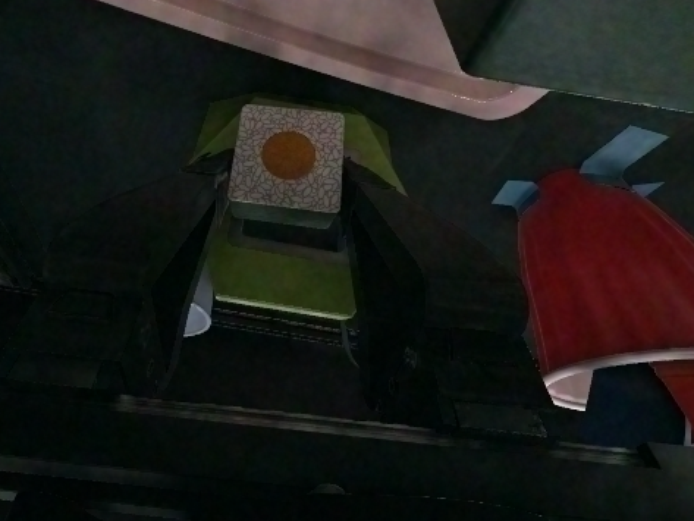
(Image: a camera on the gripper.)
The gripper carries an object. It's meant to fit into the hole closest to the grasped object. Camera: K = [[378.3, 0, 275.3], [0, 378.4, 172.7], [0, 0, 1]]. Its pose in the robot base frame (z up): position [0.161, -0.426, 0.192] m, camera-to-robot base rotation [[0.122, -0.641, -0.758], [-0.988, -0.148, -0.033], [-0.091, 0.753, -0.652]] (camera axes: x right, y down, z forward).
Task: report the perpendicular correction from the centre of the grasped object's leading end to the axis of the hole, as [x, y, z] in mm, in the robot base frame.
[-0.9, -6.7, 3.0]

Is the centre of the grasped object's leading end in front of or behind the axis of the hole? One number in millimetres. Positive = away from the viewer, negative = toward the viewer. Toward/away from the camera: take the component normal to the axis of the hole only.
1.6

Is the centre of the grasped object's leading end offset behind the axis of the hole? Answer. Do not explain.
yes

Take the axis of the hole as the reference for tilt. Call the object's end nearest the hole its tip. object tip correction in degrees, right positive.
-3.4

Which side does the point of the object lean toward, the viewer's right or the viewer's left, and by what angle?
The viewer's right, 3.4°

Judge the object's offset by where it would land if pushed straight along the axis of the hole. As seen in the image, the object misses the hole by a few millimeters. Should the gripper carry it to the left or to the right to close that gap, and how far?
To the right, 7.3 mm

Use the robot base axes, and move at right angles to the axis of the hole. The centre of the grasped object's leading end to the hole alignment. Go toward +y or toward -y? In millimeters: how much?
6.7 mm -y

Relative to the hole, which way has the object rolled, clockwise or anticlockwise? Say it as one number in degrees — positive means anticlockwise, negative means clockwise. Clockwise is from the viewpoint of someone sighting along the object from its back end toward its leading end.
2.1

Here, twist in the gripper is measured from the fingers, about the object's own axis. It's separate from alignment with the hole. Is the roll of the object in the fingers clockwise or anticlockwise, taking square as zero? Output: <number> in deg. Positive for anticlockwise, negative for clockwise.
-0.7

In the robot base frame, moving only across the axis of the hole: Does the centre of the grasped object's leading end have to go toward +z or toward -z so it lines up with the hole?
+z

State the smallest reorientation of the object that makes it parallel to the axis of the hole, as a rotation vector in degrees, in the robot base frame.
[1, 1, -3]
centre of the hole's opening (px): [298, 194]
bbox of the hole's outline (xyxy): [239, 141, 351, 253]
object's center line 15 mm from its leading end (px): [287, 161]
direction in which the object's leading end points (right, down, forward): [-0.03, 0.38, 0.92]
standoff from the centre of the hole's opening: 8.4 mm
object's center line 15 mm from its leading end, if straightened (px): [290, 161]
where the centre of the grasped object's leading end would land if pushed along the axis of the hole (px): [283, 185]
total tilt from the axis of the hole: 3.6°
